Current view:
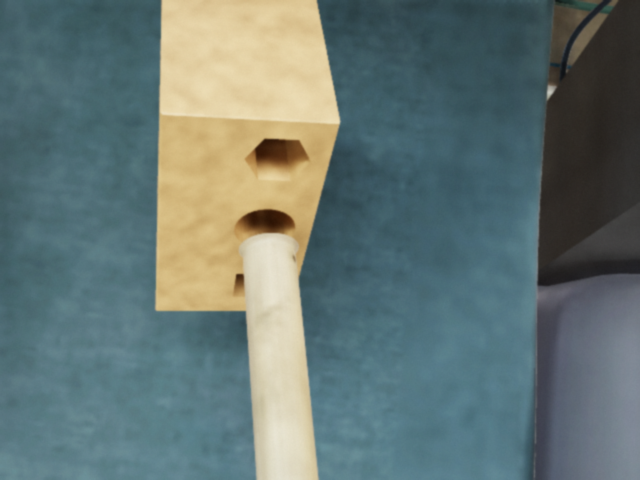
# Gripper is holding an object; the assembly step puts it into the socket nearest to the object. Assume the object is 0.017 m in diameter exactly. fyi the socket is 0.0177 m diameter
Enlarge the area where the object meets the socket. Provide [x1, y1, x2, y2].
[90, 80, 450, 440]
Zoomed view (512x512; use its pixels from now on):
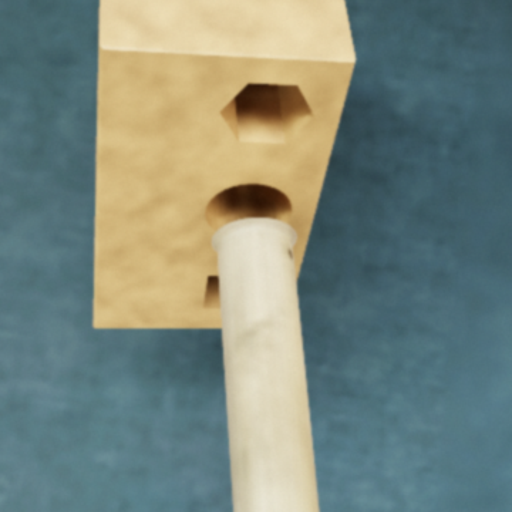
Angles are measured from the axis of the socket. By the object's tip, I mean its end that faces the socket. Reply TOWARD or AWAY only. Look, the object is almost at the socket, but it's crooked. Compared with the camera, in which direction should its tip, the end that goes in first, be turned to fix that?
AWAY
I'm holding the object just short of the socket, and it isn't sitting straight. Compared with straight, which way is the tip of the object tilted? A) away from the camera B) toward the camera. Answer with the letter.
B
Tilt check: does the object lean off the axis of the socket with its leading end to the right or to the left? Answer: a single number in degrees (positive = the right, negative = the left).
+1
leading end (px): (254, 240)
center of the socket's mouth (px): (248, 212)
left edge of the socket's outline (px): (205, 216)
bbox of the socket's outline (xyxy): [205, 183, 291, 238]
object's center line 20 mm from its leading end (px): (261, 329)
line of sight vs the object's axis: 59°
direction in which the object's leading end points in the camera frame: [-0.10, -0.85, 0.52]
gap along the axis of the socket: 7 mm
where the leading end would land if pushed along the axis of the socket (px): (251, 212)
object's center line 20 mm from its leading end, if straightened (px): (262, 323)
